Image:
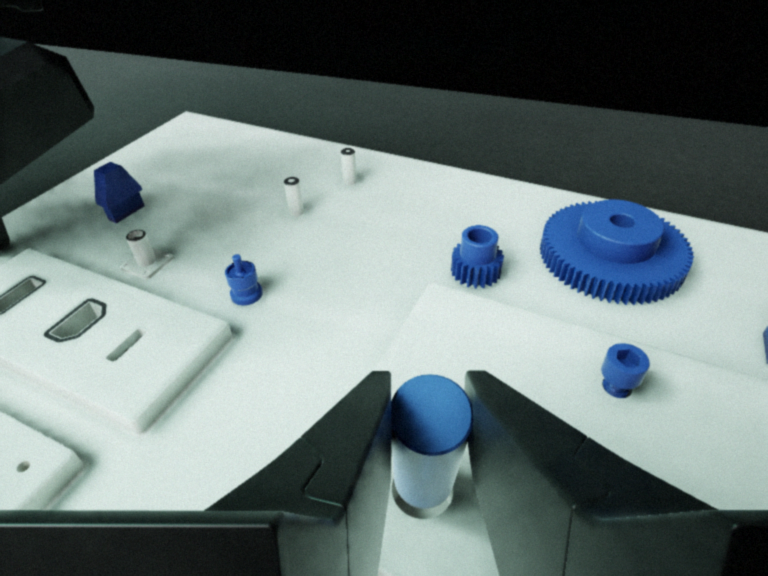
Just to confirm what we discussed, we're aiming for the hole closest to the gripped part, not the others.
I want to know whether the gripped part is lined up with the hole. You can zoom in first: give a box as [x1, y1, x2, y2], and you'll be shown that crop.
[270, 266, 580, 576]
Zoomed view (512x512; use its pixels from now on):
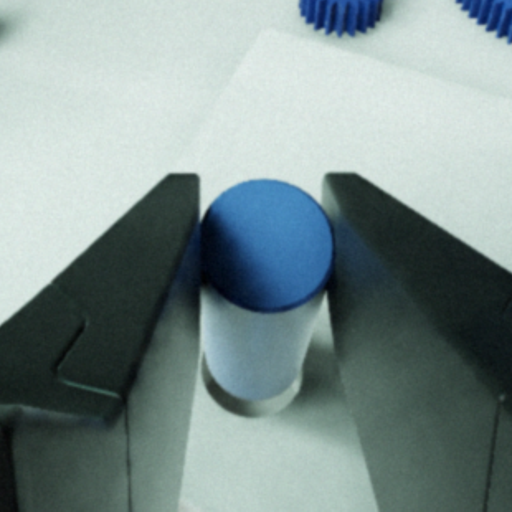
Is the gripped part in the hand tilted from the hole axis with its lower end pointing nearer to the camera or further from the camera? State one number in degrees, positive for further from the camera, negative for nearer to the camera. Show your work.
Lower end at (254, 349)
30 mm back along its center line: (260, 292)
If it were straight, that would be at (259, 240)
The difference has a component of 47.7 px nearer to the camera
At about 6.5 px/mm, that's 47.7 / 6.5 = 7.3 mm
Its top leans asin(7.3 / 30) = 14° that way, so its lower end points further from the camera
=> 14
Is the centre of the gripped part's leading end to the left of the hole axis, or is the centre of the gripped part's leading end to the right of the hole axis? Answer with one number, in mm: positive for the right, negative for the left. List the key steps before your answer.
Lower end at (254, 349), hole at (251, 367)
Gap along the axis ≈ 9.2 mm
Pushed straight in, it lands at (252, 376)
Its miss has a component of 1.5 px to the right
Scale that way ≈ 5.98 px/mm
Offset = 1.5 / 5.98 = 0.3 mm
=> 0.3
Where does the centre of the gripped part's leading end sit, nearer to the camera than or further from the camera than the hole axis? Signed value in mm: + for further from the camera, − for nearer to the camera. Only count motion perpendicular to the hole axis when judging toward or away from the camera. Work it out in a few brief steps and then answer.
Lower end at (254, 349), hole at (251, 367)
Gap along the axis ≈ 9.2 mm
Pushed straight in, it lands at (252, 376)
Its miss has a component of 9.2 px nearer to the camera
Scale that way ≈ 5.71 px/mm
Offset = 9.2 / 5.71 = 1.6 mm
=> -1.6
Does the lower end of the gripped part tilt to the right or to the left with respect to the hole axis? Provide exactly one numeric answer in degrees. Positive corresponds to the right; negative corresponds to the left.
-1
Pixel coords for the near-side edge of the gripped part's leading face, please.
(251, 401)
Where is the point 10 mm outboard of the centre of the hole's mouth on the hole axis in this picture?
(253, 337)
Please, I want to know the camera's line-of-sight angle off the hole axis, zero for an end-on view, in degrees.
27°
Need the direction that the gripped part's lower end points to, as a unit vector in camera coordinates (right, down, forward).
[0.03, 0.55, 0.83]
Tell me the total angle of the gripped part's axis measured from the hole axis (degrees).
14°
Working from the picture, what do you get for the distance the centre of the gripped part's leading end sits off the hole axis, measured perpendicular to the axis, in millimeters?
1.6 mm
